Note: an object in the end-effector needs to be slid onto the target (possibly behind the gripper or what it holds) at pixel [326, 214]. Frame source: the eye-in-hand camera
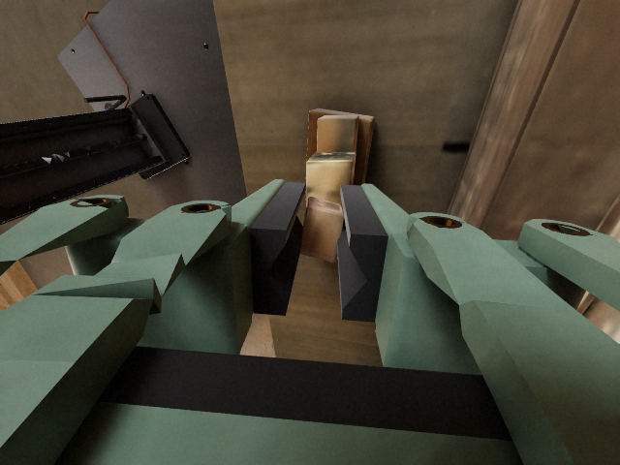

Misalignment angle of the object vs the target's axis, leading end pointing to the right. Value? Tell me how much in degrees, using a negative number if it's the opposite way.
-7

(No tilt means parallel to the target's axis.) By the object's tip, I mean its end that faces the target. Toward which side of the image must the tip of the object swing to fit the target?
Right

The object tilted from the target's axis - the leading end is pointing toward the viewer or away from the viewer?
Away

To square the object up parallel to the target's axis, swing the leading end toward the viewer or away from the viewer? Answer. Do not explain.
Toward
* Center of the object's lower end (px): (322,223)
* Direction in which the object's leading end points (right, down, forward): [0.07, -0.40, 0.92]
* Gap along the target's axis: 9 mm
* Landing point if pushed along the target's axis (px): (326,214)
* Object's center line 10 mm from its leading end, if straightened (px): (316,236)
